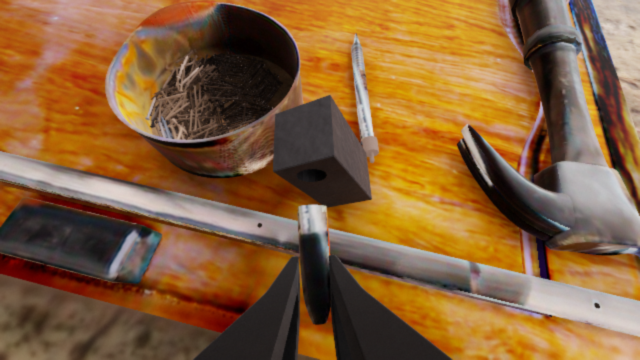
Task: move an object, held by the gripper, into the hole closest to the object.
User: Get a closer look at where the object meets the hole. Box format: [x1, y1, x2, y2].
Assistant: [190, 140, 390, 340]
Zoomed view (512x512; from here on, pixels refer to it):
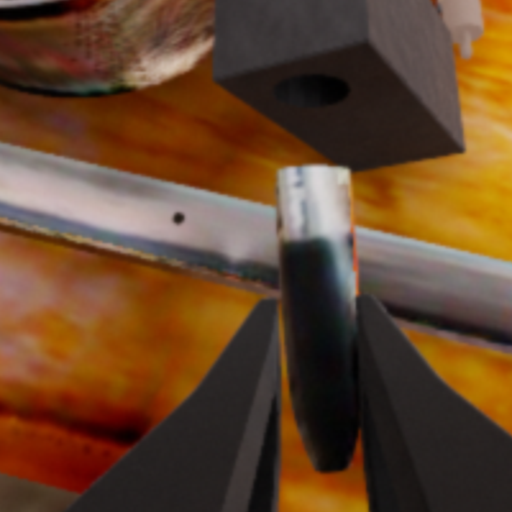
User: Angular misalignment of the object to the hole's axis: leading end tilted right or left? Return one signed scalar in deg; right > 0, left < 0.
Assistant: -1
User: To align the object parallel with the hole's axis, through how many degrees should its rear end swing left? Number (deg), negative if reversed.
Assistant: +1
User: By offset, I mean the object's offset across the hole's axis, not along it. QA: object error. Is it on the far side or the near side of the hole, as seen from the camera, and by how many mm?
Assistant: Far side, 2.5 mm
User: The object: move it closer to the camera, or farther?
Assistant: Closer
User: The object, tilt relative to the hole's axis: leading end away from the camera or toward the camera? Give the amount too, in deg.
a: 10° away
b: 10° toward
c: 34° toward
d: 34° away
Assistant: b
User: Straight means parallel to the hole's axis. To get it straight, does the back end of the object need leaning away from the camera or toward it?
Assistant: Toward the camera
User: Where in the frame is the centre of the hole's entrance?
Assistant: [311, 91]
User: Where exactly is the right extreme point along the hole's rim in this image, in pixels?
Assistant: [350, 90]
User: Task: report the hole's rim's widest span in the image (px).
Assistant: 77 px
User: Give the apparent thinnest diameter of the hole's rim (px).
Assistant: 33 px
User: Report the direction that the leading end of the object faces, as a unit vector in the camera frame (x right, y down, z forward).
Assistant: [-0.05, -0.97, 0.24]
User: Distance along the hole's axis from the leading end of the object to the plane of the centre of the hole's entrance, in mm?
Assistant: 14.3 mm
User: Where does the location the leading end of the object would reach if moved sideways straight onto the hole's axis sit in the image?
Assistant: [313, 165]
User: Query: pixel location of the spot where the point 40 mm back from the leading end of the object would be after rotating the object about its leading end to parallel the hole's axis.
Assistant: [318, 417]
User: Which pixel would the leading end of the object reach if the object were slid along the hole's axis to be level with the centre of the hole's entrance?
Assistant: [311, 97]
